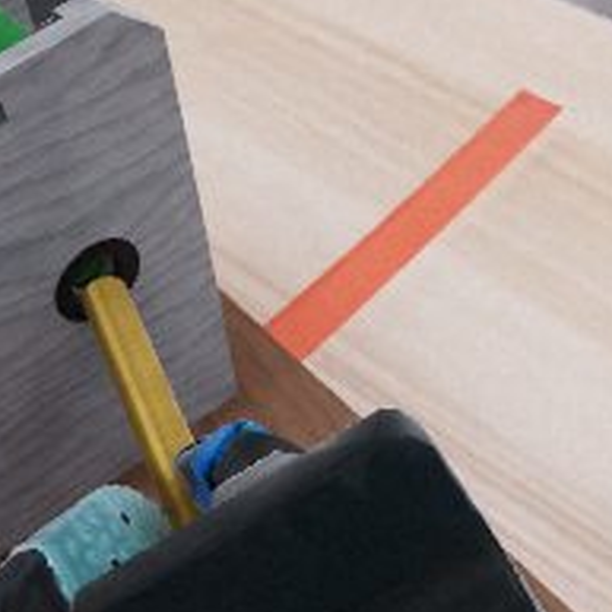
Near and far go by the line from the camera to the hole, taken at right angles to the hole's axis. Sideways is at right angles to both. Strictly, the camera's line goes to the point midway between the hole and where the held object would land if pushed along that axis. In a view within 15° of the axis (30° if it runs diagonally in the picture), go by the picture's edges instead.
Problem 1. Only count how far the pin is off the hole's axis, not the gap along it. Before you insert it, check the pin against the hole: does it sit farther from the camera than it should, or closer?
Closer
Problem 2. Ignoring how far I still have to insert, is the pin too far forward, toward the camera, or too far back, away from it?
It's too far forward.
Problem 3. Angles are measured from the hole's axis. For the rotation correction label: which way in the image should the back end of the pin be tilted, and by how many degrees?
Right, 15°
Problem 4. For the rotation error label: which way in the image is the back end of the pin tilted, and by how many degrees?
Left, 15°
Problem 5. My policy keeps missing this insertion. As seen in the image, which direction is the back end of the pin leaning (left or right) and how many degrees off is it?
Left, 15 degrees
